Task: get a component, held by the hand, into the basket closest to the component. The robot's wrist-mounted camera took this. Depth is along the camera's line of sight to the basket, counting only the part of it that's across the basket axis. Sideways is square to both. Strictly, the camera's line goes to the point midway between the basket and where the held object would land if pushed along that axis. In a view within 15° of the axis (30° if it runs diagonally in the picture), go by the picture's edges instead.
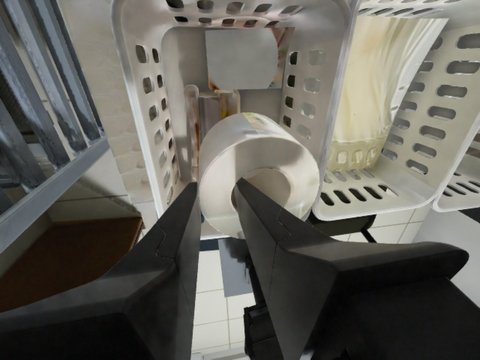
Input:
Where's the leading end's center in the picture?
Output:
[245, 159]
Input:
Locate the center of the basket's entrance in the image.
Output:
[240, 146]
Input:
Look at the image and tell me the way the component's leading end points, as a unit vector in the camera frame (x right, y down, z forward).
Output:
[-0.17, -0.51, 0.84]
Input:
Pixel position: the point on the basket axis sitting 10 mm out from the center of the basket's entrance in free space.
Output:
[243, 152]
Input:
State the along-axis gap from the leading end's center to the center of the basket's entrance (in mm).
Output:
3.8 mm
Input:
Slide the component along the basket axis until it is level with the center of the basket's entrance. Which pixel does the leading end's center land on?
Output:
[244, 157]
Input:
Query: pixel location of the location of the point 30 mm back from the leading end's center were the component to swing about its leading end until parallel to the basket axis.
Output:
[255, 182]
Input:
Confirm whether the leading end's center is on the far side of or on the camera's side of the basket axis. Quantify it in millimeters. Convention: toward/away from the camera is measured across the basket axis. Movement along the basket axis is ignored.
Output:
Far side, 7.8 mm
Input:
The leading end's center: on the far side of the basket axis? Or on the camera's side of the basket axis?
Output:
Far side
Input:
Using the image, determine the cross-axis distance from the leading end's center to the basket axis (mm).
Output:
7.8 mm
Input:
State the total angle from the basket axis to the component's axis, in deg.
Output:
1.1°
